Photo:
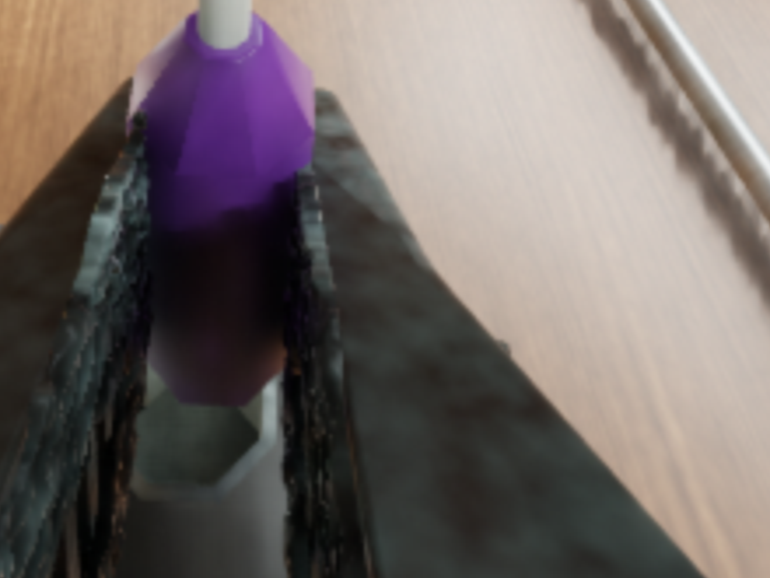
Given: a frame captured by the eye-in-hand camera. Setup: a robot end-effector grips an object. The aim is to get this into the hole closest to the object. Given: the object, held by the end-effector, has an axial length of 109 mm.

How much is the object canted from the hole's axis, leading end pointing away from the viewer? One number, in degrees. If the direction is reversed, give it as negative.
-1
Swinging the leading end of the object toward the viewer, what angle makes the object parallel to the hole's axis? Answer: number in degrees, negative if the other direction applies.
-1
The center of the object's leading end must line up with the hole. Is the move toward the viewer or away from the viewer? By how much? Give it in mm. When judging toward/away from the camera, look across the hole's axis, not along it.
2 mm toward
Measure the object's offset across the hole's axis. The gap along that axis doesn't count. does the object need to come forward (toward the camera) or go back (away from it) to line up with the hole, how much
forward, 2 mm
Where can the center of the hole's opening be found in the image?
[188, 398]
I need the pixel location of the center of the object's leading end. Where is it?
[218, 338]
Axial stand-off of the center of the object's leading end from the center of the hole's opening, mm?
9 mm
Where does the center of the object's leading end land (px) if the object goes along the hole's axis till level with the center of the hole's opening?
[216, 380]
